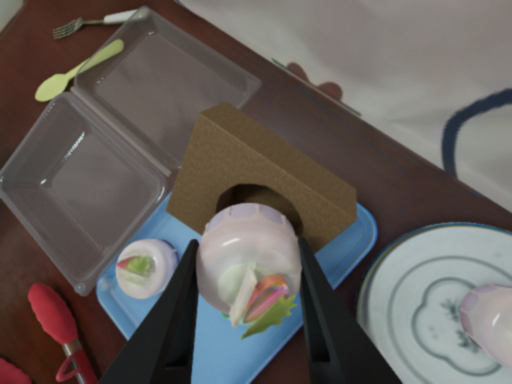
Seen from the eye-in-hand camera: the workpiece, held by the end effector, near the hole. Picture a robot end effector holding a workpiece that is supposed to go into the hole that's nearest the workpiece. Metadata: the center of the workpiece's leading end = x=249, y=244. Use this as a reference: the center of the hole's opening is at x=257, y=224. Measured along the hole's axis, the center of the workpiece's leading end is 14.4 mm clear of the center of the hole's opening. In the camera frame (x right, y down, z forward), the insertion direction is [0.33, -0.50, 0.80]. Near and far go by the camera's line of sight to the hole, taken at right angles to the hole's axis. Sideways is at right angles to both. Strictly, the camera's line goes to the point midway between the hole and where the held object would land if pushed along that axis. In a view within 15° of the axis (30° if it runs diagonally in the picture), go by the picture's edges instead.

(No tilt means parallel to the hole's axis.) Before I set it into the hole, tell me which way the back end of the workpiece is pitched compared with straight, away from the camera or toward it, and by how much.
Toward the camera by 16.2°
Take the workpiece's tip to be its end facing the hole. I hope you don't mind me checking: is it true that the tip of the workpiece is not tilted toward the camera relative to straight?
Yes
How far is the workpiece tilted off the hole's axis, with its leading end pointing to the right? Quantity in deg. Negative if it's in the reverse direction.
-15.7
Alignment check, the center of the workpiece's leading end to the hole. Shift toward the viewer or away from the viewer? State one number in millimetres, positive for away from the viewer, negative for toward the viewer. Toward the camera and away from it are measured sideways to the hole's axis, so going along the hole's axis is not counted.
-7.5
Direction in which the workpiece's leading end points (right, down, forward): [-0.02, -0.40, 0.92]
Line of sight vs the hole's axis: 43.9 deg
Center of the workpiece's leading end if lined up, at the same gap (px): x=250, y=236
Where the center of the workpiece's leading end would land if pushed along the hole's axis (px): x=256, y=231
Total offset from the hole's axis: 7.8 mm
